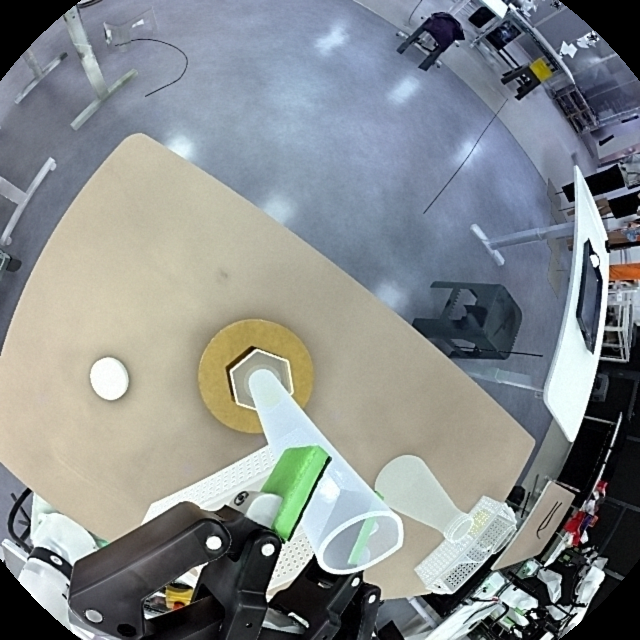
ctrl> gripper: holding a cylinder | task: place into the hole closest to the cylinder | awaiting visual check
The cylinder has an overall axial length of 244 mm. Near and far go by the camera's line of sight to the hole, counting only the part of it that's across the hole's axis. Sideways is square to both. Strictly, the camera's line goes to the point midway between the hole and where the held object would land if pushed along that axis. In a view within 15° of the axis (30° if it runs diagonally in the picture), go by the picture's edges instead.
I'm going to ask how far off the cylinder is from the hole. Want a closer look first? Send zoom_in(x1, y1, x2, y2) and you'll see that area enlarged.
zoom_in(130, 280, 400, 550)
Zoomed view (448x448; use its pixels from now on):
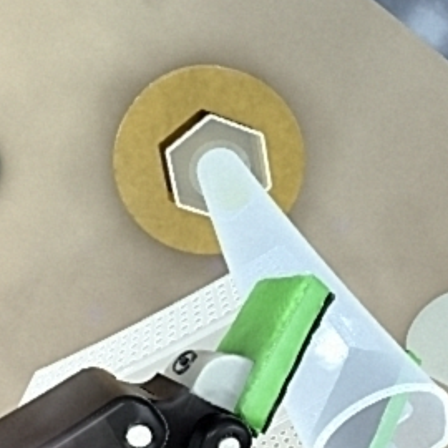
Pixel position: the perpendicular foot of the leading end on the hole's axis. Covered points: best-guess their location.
(211, 166)
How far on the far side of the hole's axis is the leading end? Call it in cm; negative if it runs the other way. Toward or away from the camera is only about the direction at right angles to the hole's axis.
0.38
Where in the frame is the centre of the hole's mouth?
(211, 164)
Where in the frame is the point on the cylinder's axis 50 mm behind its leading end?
(230, 190)
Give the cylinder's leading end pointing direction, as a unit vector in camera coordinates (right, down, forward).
[-0.33, -0.03, 0.94]
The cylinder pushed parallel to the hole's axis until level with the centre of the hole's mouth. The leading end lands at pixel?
(218, 167)
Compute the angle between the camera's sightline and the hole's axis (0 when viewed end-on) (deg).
15 degrees
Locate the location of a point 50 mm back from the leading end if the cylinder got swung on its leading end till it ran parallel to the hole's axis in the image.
(229, 189)
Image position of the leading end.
(219, 168)
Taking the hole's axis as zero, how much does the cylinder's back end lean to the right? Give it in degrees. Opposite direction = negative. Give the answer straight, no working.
0
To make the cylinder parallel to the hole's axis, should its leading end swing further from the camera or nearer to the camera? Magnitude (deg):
Further, 1 degree
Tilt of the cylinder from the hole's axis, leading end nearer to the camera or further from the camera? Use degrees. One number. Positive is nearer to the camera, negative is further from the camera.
1
